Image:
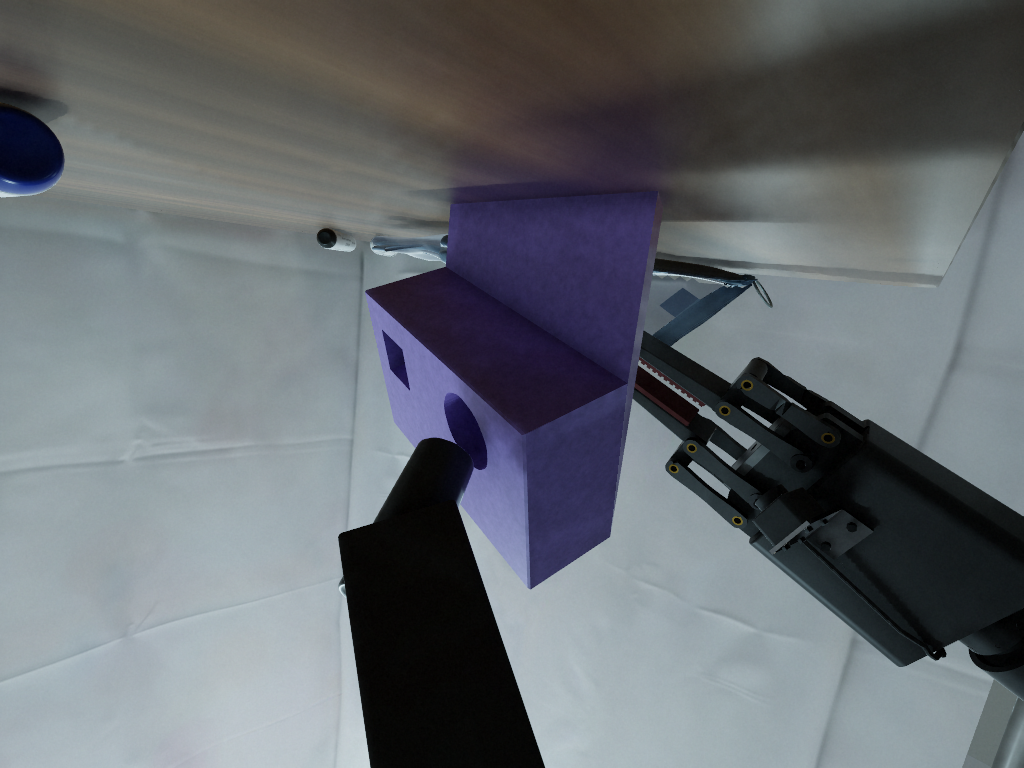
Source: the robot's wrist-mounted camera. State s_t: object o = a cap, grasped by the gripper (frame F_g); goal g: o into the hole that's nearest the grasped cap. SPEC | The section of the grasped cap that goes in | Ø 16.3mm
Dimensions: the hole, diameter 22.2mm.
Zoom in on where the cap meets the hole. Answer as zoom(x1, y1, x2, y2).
zoom(360, 330, 580, 550)
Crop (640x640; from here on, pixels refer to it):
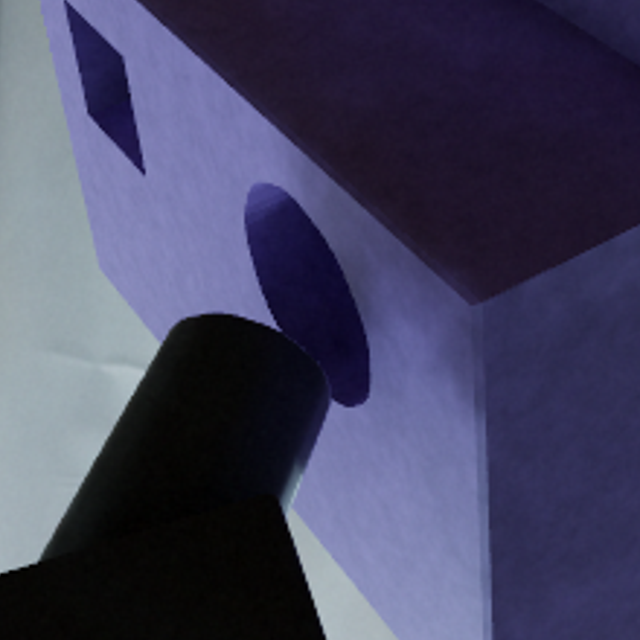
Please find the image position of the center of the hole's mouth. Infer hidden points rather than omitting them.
[304, 295]
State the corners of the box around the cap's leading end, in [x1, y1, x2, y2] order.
[169, 307, 334, 417]
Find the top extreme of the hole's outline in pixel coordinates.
[253, 184]
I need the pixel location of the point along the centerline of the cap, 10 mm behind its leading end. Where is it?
[204, 462]
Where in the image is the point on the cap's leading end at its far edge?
[217, 395]
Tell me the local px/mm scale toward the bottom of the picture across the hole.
11.0
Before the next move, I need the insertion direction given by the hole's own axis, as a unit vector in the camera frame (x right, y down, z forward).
[0.82, -0.36, 0.44]
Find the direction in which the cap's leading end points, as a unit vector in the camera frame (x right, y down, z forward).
[0.30, -0.71, 0.64]
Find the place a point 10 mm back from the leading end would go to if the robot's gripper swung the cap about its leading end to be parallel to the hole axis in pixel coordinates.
[145, 415]
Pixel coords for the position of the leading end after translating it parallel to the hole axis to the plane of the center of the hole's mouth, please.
[335, 324]
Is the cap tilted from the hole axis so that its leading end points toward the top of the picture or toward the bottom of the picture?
Up
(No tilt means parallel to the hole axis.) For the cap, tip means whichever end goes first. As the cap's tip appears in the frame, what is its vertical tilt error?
Tip tilted up
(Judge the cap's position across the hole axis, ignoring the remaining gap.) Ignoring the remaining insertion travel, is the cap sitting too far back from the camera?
No.
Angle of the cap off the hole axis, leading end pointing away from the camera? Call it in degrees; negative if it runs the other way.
21
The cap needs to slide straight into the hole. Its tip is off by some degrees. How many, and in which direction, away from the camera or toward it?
21 degrees, away from the camera.
